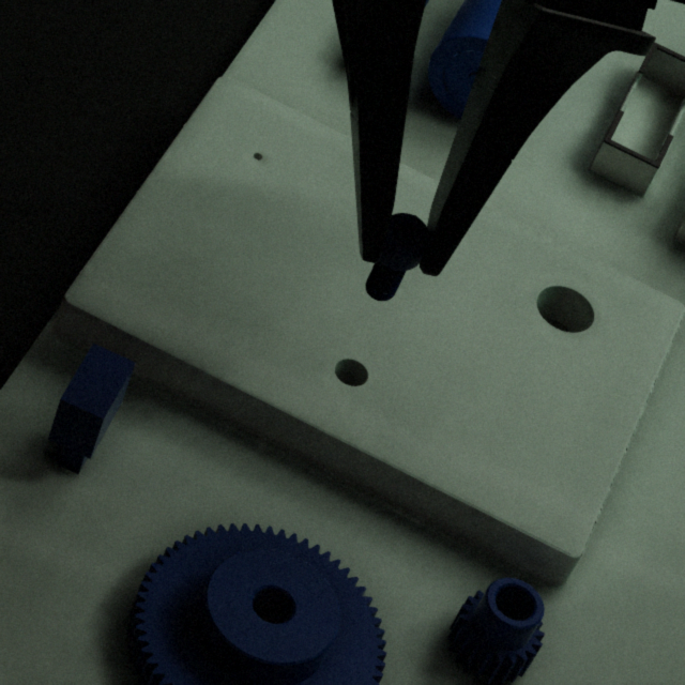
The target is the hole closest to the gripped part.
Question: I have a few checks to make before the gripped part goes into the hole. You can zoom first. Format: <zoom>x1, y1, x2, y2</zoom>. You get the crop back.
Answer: <zoom>190, 160, 460, 430</zoom>
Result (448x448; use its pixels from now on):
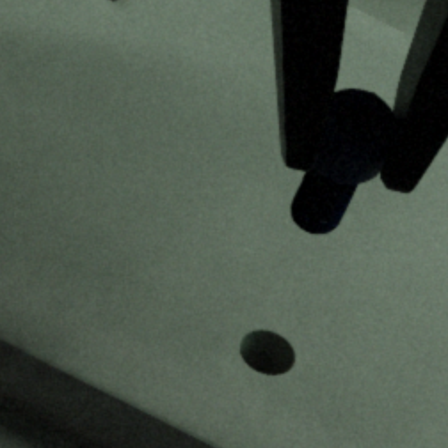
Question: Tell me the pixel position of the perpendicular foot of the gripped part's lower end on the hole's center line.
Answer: (330, 210)
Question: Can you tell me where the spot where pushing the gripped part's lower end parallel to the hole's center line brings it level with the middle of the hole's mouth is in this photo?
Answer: (252, 355)
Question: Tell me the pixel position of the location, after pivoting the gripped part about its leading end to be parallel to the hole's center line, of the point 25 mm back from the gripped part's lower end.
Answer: (363, 104)
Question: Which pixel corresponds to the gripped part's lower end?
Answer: (315, 213)
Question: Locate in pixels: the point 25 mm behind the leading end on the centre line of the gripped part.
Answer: (353, 132)
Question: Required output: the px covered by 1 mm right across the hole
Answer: 6.3
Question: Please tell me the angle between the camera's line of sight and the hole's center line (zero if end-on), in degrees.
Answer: 43.1 degrees
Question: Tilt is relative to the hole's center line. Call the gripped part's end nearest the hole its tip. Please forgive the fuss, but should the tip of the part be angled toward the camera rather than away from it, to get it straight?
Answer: Yes
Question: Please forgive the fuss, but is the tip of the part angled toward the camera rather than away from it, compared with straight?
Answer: No
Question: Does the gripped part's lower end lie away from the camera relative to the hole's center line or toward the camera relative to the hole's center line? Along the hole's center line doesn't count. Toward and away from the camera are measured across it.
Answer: toward
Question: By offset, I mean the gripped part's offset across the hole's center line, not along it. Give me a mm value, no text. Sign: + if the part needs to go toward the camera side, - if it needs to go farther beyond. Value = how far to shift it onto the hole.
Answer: -2.0
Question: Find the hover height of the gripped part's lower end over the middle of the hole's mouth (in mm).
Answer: 34.9 mm
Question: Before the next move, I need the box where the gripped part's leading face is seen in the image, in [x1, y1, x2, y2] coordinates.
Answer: [290, 191, 340, 236]
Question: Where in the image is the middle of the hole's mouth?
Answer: (267, 352)
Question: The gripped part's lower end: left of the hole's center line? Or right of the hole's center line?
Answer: left
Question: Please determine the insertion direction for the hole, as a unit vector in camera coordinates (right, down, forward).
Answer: [-0.27, 0.63, 0.72]
